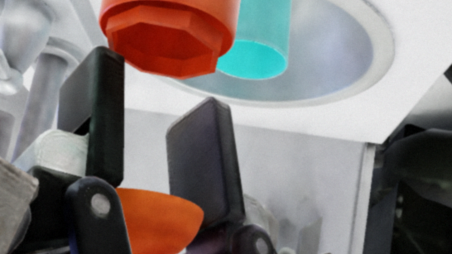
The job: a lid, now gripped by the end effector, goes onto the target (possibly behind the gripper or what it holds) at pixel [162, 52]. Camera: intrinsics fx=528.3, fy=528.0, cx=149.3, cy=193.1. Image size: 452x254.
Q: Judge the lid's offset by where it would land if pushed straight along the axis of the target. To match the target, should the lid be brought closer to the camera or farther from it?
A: Closer
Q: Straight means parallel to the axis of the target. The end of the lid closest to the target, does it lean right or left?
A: It leans left.
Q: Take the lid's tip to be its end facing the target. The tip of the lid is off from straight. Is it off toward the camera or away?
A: away
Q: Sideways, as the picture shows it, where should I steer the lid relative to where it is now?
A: Further left
